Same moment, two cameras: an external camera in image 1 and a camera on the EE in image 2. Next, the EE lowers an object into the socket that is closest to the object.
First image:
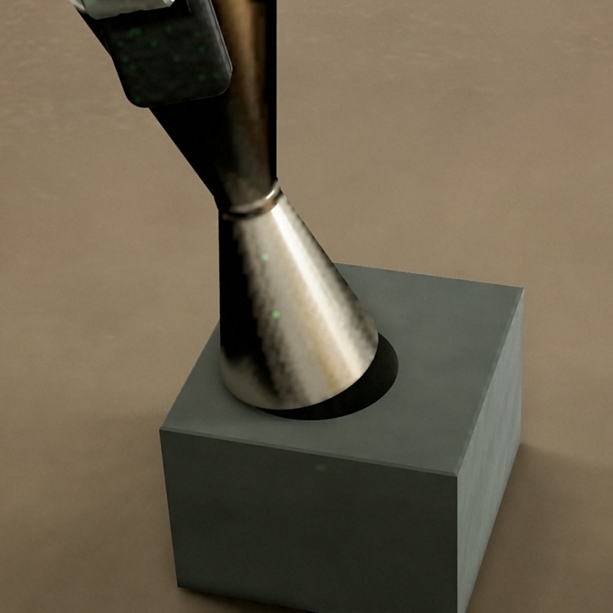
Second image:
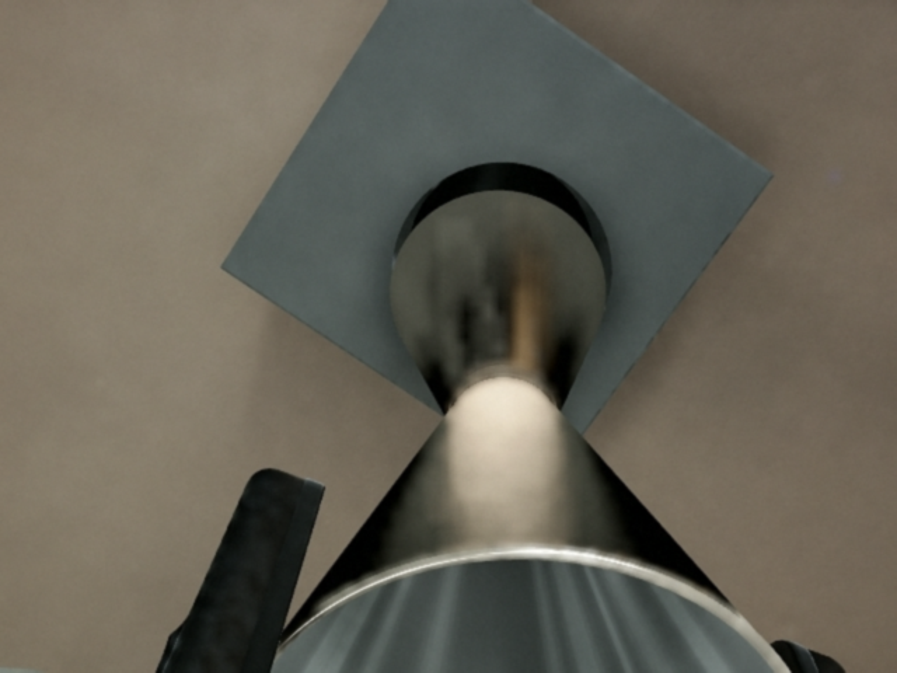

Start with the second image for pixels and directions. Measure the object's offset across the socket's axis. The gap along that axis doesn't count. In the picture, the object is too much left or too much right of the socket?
Too much left
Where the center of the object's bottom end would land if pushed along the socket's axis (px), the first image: [300, 368]
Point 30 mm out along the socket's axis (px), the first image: [308, 267]
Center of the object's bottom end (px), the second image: [497, 294]
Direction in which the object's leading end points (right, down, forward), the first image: [0.23, 0.74, 0.63]
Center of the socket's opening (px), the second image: [501, 273]
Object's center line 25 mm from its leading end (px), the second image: [499, 347]
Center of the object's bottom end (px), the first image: [299, 352]
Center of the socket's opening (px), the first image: [314, 366]
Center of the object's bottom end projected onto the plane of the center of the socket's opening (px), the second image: [497, 291]
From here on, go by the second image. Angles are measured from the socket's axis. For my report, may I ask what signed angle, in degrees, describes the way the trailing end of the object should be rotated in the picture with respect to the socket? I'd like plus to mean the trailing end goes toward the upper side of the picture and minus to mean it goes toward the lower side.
+12°
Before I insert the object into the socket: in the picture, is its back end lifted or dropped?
Dropped
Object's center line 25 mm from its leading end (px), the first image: [274, 276]
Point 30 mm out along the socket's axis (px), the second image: [502, 296]
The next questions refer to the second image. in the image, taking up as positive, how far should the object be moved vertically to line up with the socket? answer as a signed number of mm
+3 mm
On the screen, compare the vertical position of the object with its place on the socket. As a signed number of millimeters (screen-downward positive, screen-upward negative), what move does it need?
-3 mm
